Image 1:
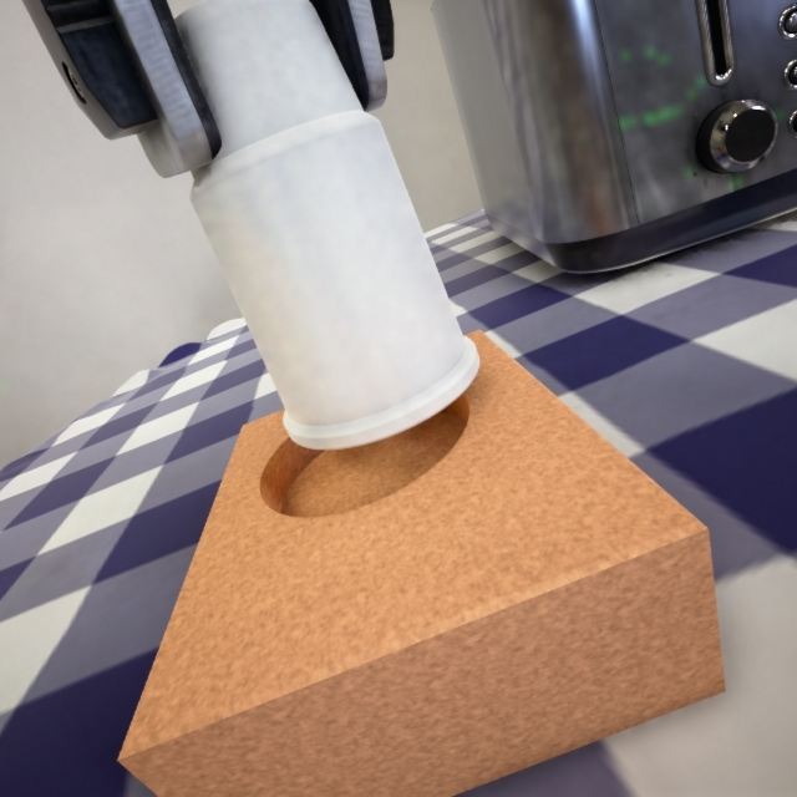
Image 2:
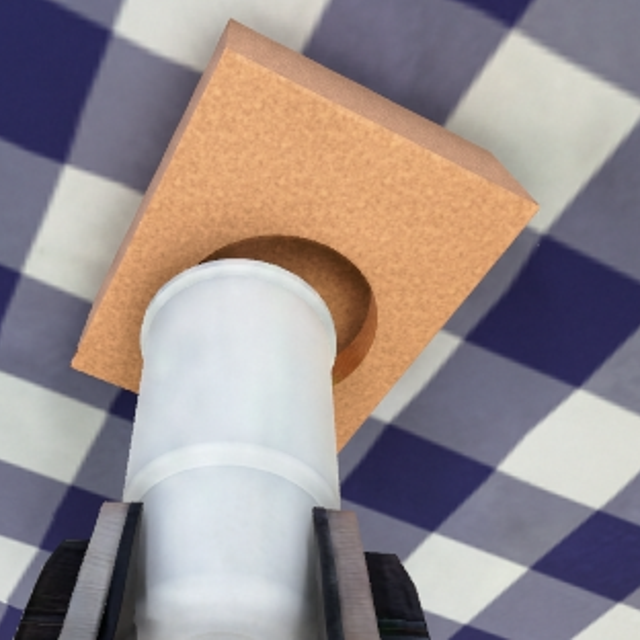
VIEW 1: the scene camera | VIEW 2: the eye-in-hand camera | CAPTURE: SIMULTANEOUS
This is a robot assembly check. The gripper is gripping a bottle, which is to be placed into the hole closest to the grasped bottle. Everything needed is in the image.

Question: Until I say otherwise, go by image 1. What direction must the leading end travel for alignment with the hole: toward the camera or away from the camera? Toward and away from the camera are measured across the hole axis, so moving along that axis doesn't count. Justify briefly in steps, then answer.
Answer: Image 1: leading end at [382, 391], hole at [362, 437]
Image 2: leading end at [237, 339], hole at [274, 324]
Let g be the gap along the axis, d the offset away from image 1's camera, and s the offset to the right in image 1
s ≈ 8.5 mm
In image 1 it looks 7.5 mm out along the axis: 0.89 g + 0.45 d - 0.02 s = 7.5
In image 2 it looks -8.7 mm across the axis (right is positive): -0.43 d - 0.9 s = -8.7
Solving: g = 7.4 mm, d = 2.4 mm
Answer: Toward
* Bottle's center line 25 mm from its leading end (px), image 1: [338, 286]
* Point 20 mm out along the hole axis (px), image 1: [325, 360]
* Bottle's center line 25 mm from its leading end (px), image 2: [234, 417]
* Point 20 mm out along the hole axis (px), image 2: [277, 379]
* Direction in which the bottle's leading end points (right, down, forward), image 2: [0.06, -0.48, 0.88]
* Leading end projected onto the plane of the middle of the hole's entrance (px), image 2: [238, 321]
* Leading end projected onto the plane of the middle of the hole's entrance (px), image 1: [394, 417]

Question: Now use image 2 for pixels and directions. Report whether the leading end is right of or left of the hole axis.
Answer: Left

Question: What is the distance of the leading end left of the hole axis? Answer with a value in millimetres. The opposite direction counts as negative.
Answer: +8.8
